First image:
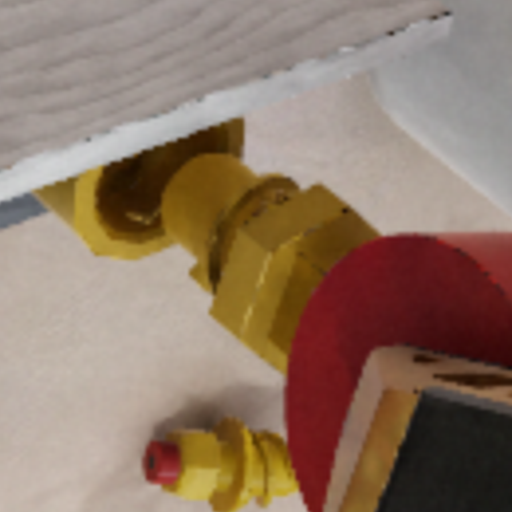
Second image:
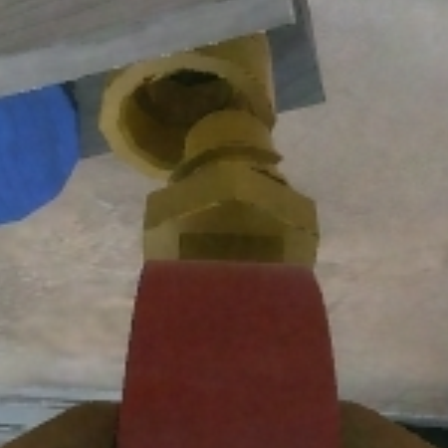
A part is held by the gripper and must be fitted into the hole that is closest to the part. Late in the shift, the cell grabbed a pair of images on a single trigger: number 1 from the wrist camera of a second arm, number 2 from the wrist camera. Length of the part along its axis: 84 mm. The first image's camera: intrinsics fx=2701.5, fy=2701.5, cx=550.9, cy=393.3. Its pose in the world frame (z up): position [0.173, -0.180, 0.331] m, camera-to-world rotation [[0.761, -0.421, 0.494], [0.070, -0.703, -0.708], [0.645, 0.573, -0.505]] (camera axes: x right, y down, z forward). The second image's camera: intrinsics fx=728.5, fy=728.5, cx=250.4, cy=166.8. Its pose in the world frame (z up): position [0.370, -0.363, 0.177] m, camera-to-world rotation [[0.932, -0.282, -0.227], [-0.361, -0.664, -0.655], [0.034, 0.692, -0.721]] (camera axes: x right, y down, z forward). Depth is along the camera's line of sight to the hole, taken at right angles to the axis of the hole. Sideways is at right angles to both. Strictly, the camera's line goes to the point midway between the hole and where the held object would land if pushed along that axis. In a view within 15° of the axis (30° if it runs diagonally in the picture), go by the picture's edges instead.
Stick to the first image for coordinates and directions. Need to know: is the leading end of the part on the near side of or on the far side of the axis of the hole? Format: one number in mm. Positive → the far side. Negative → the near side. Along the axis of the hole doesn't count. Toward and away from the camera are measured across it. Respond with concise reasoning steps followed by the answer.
The first image: leading end at [197, 192], hole at [162, 175]
The second image: leading end at [229, 140], hole at [187, 123]
Let g be the gap along the axis, d the offset away from the first image's camera, and s the offset downward in the first image
s ≈ -1.6 mm
In the first image it looks 5.5 mm out along the axis: 0.77 g + 0.64 d = 5.5
In the second image it looks 7.3 mm across the axis (right is positive): 0.86 d - 0.51 s = 7.3
Solving: g = 0.9 mm, d = 7.5 mm
Answer: 7.5
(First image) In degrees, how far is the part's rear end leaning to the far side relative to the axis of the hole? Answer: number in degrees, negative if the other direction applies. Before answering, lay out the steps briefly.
Leading end at [197, 192]
30 mm back along its center line: [323, 297]
If it were straight, that would be at [322, 308]
The difference has a component of 5.8 px to the near side
At about 4.16 px/mm, that's 5.8 / 4.16 = 1.4 mm
Its rear end leans asin(1.4 / 30) = 3° that way, so its leading end points to the far side
Answer: -3
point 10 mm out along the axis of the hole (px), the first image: [202, 212]
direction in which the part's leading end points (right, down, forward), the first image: [-0.65, -0.53, 0.54]
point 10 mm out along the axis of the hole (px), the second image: [185, 165]
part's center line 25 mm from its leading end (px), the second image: [229, 247]
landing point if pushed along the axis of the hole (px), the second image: [229, 137]
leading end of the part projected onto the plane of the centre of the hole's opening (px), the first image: [194, 189]
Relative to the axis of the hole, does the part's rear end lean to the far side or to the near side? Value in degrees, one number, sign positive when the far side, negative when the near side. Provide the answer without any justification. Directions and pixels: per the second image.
-3
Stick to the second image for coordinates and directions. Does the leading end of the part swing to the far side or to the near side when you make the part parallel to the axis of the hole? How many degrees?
3° to the near side
